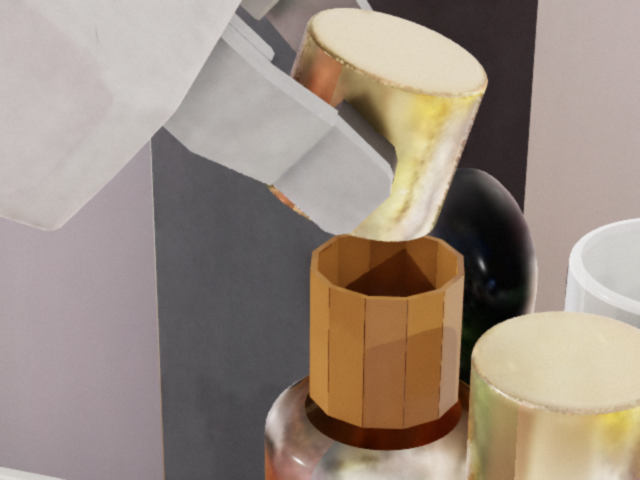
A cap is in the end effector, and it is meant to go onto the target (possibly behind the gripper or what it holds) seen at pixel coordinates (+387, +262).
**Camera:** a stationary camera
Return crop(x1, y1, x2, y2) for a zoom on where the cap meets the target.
crop(120, 40, 510, 430)
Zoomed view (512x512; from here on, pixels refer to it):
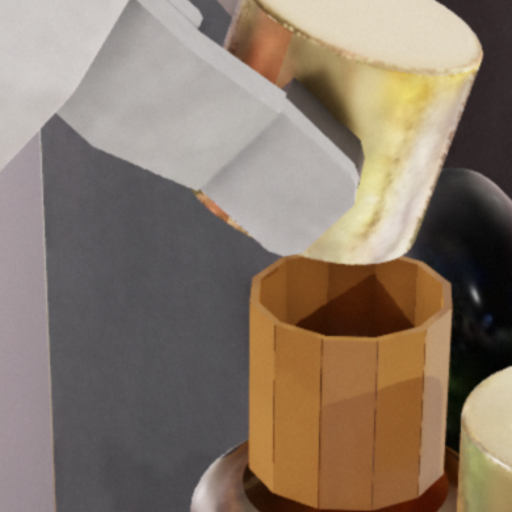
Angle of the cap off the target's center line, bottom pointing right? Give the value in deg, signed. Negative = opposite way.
-16.8
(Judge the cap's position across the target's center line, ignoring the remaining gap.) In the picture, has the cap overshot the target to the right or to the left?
It has overshot to the left.
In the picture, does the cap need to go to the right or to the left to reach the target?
It needs to go to the right.
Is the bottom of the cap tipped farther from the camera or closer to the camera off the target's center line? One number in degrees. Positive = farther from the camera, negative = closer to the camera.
1.5
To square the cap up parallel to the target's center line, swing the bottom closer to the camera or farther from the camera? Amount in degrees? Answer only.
closer, 1.5 degrees
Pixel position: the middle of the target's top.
(351, 291)
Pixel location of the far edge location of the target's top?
(351, 246)
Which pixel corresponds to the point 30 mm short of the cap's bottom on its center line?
(357, 36)
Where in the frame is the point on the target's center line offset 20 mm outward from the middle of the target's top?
(354, 181)
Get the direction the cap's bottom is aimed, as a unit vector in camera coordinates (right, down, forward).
[-0.29, 0.84, 0.45]
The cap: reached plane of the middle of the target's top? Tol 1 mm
no
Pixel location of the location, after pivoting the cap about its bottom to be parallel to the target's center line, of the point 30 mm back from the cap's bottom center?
(302, 26)
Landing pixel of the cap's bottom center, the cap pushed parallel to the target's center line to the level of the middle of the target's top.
(298, 288)
